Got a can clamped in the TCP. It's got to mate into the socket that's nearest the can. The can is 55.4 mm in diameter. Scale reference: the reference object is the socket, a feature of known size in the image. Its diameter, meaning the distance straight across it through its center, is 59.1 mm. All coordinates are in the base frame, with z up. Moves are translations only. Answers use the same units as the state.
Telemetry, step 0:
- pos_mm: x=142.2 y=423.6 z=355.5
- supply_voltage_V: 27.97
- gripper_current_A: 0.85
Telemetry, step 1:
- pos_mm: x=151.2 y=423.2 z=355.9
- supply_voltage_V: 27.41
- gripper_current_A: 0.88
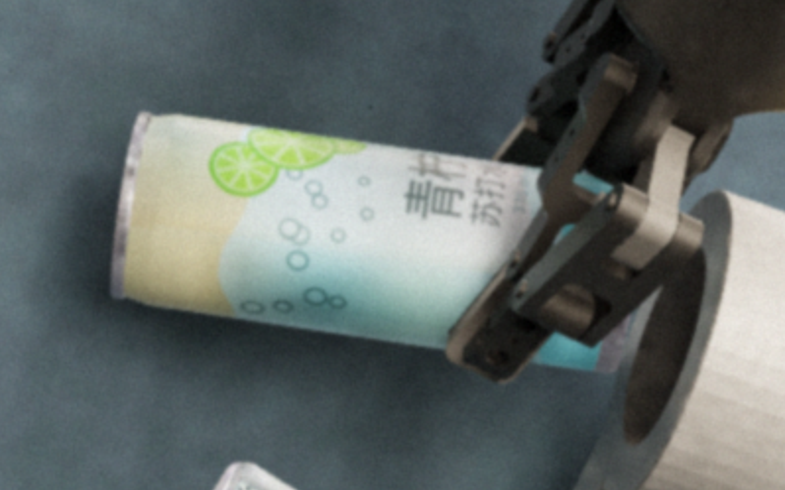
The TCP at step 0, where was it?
x=142.2 y=423.6 z=355.5
